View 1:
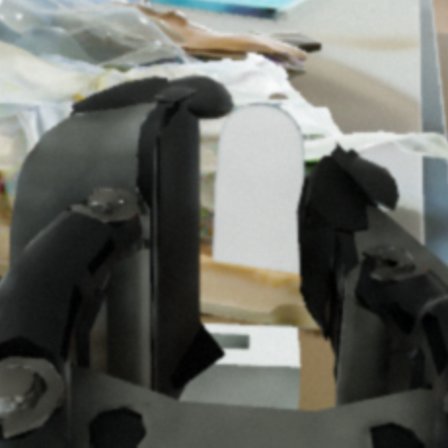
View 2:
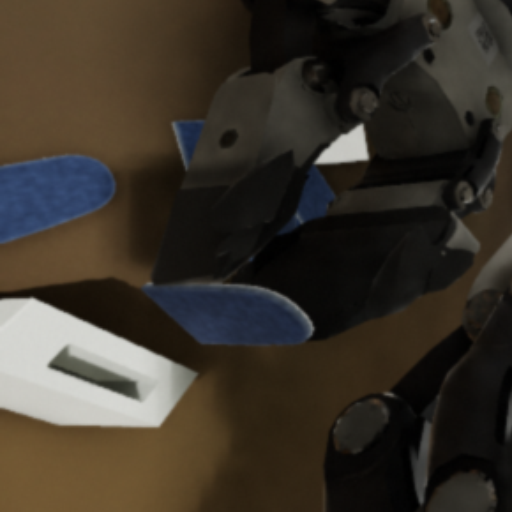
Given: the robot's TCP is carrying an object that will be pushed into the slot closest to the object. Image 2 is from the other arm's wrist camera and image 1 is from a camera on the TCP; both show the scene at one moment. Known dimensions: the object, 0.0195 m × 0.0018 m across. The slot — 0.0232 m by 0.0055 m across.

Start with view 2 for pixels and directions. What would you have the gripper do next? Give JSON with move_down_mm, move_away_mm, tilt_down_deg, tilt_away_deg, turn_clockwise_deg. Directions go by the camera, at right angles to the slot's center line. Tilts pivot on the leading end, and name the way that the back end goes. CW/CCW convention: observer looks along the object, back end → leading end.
{"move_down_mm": 13.3, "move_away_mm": 7.4, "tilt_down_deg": -2, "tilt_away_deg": 1, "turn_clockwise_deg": -12}
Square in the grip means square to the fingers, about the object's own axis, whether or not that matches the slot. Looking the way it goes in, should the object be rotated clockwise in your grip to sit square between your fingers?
No
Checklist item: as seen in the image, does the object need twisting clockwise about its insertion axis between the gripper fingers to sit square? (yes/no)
No
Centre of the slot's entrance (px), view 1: (201, 340)
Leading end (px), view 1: (256, 266)
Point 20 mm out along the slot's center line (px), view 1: (202, 267)
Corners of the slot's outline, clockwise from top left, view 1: (154, 330), (250, 334), (250, 349), (151, 346)
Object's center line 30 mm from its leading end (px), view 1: (261, 136)
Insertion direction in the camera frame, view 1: [-0.02, 0.96, 0.30]
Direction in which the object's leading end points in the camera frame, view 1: [-0.03, 0.97, 0.25]
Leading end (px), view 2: (174, 314)
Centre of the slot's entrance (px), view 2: (107, 374)
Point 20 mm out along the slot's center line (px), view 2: (170, 374)
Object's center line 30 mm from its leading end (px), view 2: (277, 316)
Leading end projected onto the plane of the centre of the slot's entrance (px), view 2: (88, 317)
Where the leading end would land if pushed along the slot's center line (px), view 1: (253, 368)
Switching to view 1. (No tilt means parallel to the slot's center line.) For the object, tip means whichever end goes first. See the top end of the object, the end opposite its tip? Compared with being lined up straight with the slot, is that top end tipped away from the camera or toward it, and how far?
Away from the camera, 3 degrees.
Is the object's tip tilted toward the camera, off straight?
Yes.
